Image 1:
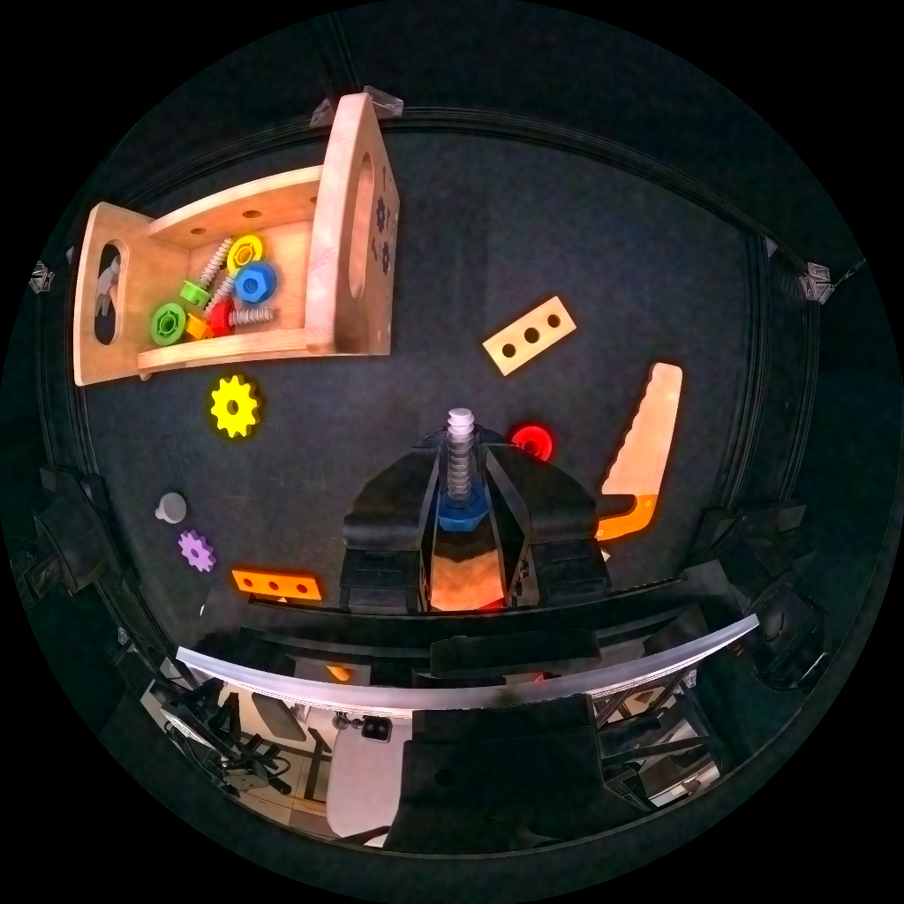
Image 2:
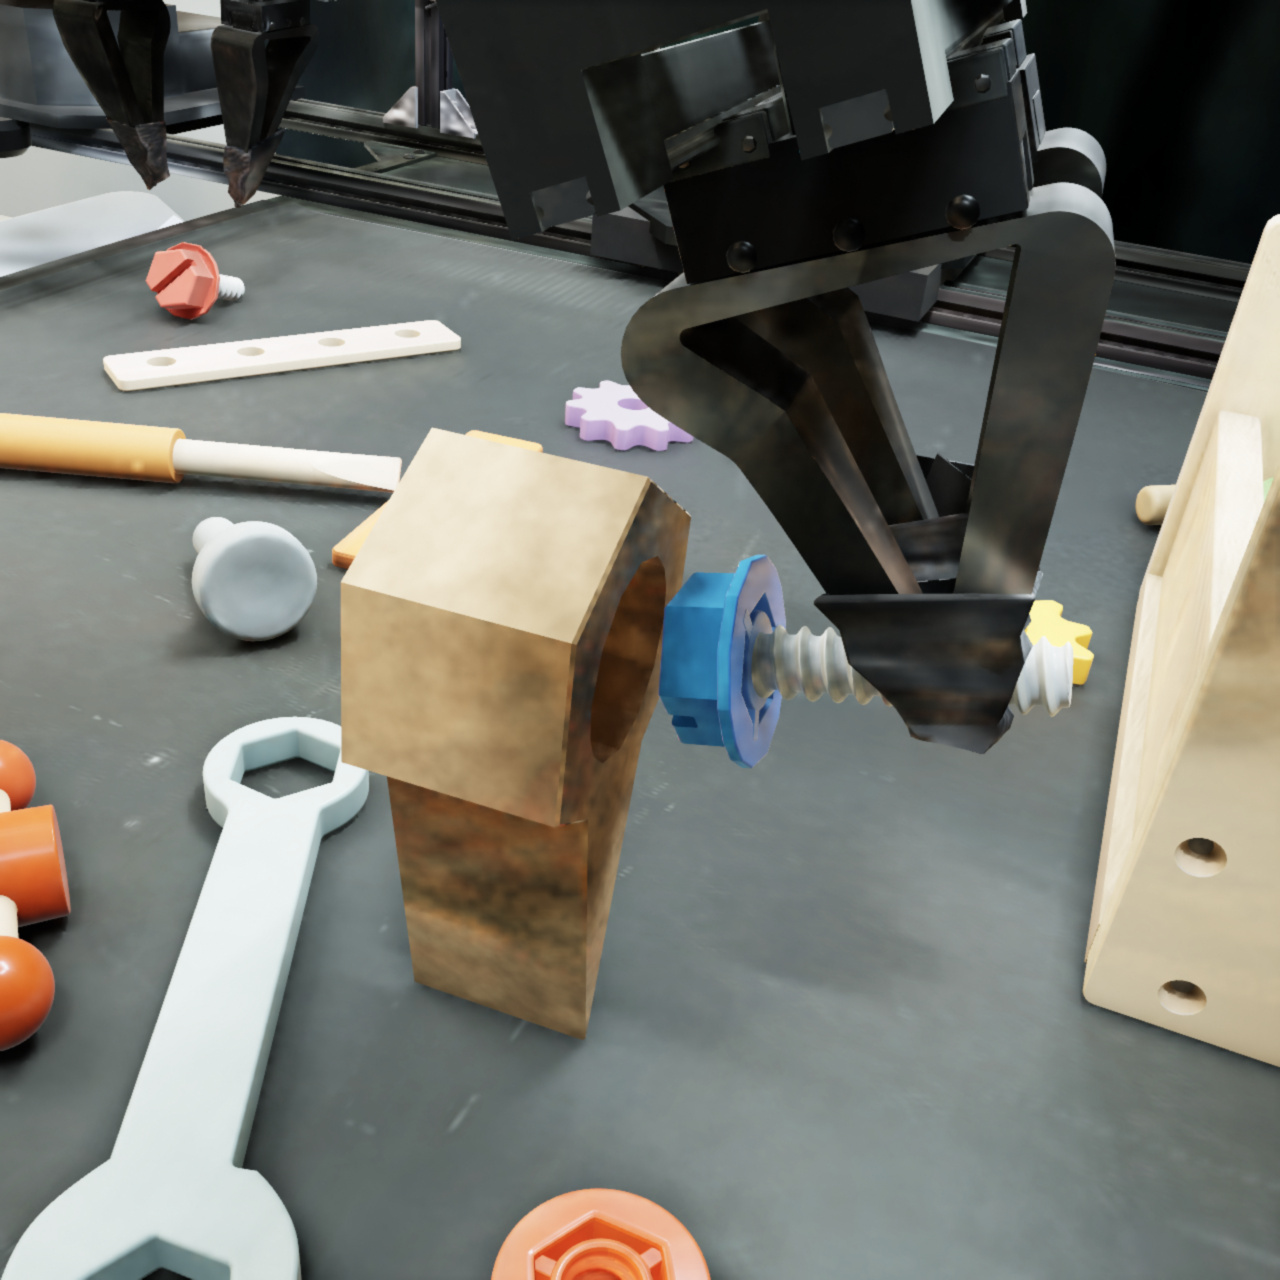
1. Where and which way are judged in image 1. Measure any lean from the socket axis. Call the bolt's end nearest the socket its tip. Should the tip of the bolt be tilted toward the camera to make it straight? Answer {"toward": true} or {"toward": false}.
{"toward": true}

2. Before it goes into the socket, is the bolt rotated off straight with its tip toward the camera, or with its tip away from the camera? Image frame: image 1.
It's rotated with its tip away from the camera.

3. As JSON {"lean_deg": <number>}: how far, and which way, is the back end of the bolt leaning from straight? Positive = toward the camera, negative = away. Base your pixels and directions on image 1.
{"lean_deg": 13}

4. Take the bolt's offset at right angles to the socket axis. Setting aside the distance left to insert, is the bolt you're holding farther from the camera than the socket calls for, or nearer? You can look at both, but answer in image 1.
Nearer
